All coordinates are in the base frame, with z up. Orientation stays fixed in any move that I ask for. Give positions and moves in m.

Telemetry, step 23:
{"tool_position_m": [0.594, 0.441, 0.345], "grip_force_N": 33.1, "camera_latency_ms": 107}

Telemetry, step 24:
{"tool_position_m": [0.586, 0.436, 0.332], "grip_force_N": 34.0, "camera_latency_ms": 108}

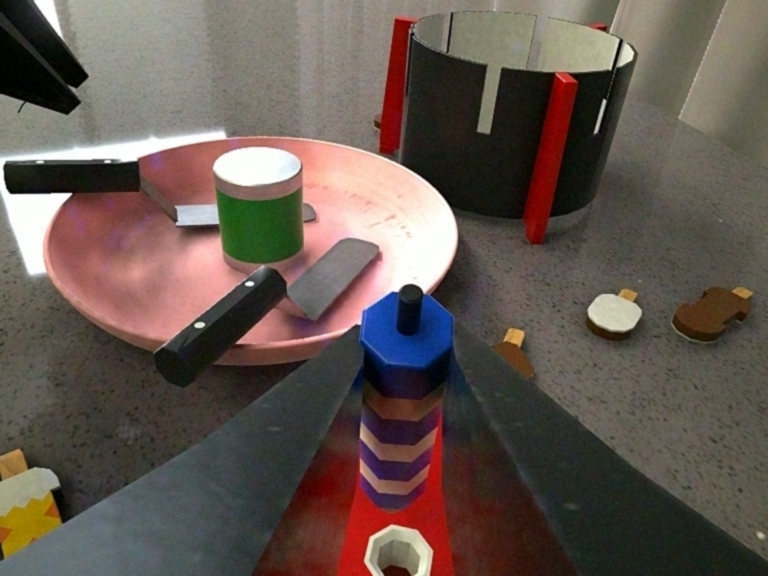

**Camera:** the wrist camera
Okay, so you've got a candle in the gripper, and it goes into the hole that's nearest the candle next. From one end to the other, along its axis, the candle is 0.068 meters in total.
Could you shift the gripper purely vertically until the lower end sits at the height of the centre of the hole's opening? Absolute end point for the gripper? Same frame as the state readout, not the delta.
[0.586, 0.436, 0.318]
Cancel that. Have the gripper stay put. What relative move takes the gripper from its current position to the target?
[0.000, 0.000, 0.000]
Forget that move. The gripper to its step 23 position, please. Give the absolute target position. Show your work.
Now at [0.586, 0.436, 0.332]
Move by [0.008, 0.005, 0.013]
x: 0.586 + 0.008 = 0.594
y: 0.436 + 0.005 = 0.441
z: 0.332 + 0.013 = 0.345
Answer: [0.594, 0.441, 0.345]
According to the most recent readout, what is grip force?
34.0 N
